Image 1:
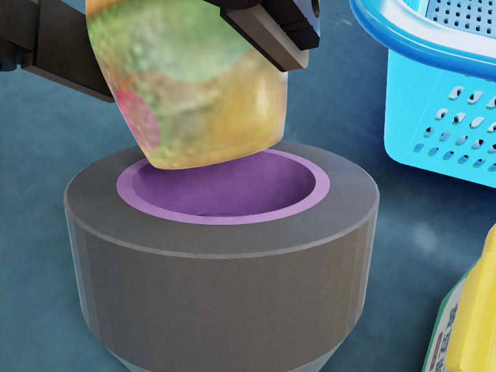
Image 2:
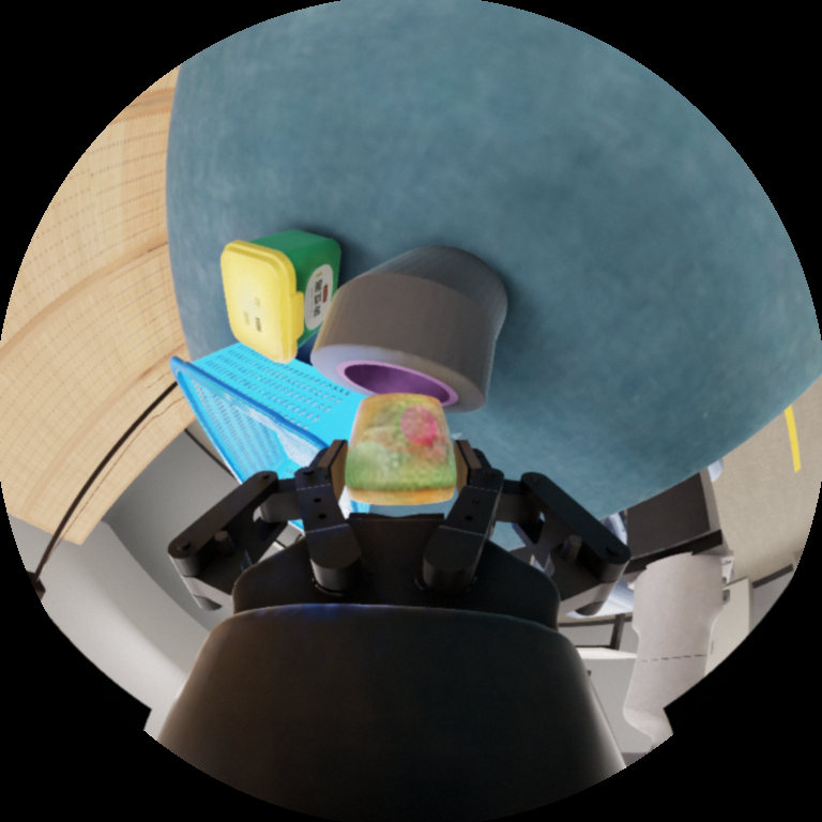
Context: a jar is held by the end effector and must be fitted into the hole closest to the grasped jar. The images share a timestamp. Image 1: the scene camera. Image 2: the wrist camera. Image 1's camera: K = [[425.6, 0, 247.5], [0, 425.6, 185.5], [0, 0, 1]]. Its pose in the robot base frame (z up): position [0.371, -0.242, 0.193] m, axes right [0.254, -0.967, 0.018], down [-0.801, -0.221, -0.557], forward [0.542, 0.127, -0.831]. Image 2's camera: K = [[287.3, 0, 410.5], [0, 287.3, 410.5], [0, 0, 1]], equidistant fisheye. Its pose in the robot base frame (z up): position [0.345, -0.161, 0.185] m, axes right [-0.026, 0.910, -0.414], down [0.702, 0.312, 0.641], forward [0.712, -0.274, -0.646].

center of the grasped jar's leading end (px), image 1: [217, 150]
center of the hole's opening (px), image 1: [224, 175]
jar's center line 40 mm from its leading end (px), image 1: [189, 25]
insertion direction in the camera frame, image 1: [-0.01, 0.92, 0.39]
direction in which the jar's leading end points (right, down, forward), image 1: [0.20, 0.94, 0.26]
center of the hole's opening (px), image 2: [396, 386]
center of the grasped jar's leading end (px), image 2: [400, 402]
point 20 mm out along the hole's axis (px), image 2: [387, 421]
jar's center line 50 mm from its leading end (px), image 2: [400, 492]
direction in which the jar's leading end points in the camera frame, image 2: [-0.01, -0.98, 0.18]
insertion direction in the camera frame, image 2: [0.23, -0.95, 0.20]
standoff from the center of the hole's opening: 7 mm
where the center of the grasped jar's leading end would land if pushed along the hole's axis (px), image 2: [403, 389]
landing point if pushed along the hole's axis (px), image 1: [218, 171]

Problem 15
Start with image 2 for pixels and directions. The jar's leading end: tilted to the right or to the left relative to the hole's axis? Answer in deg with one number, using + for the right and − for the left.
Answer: -14

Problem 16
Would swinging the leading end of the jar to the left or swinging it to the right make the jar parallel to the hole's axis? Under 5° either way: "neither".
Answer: right

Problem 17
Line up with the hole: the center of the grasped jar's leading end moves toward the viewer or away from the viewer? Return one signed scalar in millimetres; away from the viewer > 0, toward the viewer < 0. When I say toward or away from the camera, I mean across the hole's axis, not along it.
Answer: -2

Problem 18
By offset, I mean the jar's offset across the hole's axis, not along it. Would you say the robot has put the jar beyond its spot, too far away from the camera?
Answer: Yes
